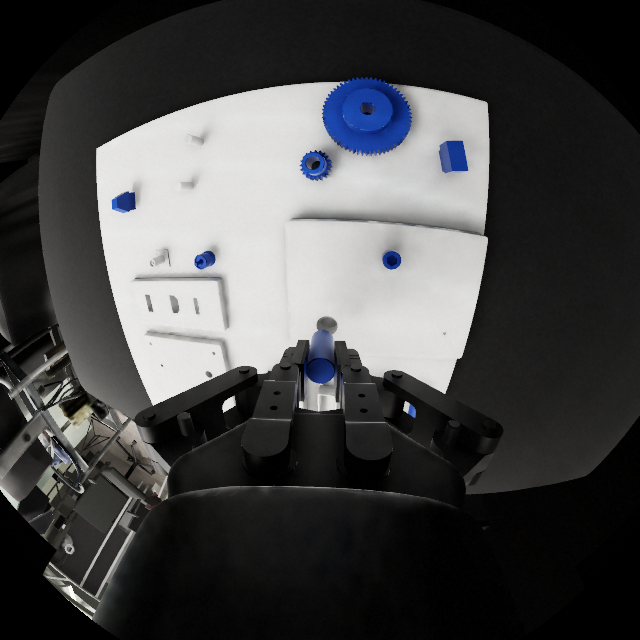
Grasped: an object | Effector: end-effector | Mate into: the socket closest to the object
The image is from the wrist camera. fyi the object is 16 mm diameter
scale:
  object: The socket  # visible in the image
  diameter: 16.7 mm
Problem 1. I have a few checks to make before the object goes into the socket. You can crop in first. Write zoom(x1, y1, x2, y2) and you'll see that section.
zoom(270, 290, 380, 400)
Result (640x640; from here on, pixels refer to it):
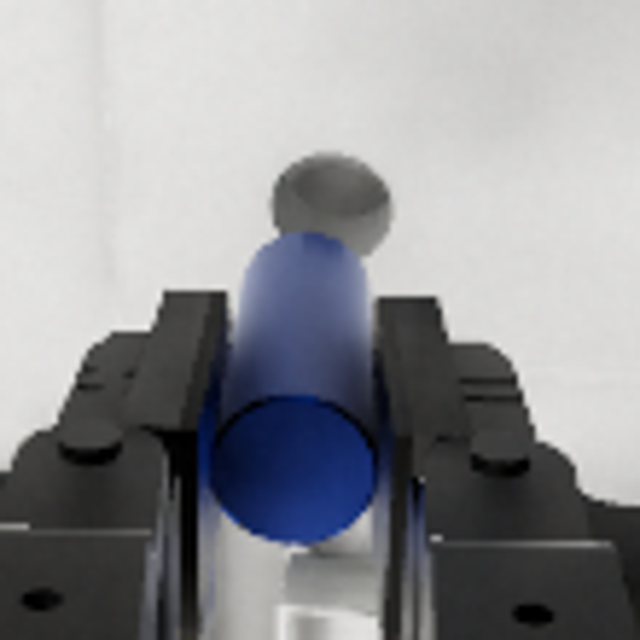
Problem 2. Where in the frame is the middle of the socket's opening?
(331, 209)
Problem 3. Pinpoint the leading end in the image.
(305, 291)
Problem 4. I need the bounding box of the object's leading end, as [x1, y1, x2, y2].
[240, 230, 370, 351]
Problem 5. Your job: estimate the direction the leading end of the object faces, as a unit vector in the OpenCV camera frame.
[0.03, -0.27, 0.96]
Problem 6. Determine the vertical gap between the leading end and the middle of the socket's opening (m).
0.0223 m
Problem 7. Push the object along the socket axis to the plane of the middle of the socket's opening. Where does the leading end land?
(327, 210)
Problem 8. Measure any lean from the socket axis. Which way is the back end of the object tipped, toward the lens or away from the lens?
Toward the lens
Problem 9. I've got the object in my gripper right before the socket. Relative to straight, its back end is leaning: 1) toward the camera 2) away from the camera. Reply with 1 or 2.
1
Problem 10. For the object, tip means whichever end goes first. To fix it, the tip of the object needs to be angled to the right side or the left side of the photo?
It needs to be angled to the right side.
